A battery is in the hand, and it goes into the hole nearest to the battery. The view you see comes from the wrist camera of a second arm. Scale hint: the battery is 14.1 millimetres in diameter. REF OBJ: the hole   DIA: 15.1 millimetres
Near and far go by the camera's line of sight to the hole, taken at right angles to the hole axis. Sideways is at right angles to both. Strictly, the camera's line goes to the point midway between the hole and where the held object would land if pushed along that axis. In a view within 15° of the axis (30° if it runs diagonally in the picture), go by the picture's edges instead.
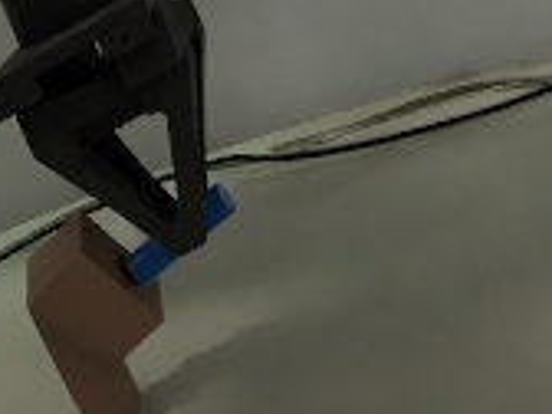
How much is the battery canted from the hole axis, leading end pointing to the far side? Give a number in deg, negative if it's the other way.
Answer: 0

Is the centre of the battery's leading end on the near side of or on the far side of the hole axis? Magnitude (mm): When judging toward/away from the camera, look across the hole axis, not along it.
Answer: Can't tell exactly from this view: probably between 9 mm to the near side and 6 mm to the far side. I'd look again from closer, or from another side.
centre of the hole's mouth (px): (128, 270)
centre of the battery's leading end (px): (136, 272)
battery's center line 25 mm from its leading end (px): (180, 234)
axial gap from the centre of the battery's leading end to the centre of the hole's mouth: 4 mm
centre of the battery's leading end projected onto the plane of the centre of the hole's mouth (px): (130, 277)
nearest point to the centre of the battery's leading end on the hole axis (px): (134, 264)
